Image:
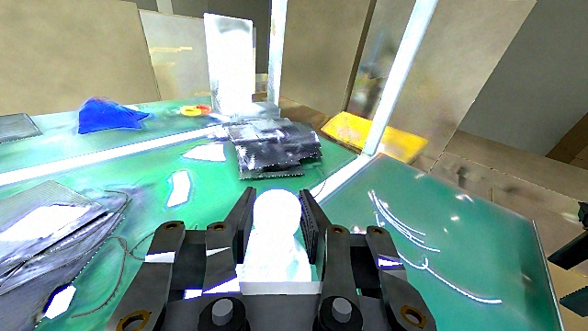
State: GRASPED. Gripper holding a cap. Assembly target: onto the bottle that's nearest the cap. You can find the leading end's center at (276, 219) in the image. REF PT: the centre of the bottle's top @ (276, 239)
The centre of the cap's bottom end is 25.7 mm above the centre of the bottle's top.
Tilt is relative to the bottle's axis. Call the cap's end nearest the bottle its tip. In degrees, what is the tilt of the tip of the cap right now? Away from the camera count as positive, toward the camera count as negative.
+11°
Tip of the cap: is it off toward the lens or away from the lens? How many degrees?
Away from the lens, 11°
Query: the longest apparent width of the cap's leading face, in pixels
46 px
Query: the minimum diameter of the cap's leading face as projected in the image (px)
41 px
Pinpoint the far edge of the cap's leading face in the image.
(279, 200)
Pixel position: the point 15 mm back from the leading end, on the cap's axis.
(277, 208)
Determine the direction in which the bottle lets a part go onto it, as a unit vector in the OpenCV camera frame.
[-0.13, 0.82, 0.56]
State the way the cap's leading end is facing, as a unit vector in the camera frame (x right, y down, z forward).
[-0.11, 0.70, 0.70]
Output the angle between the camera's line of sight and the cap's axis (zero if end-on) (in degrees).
30°
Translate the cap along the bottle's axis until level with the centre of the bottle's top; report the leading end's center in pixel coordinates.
(274, 239)
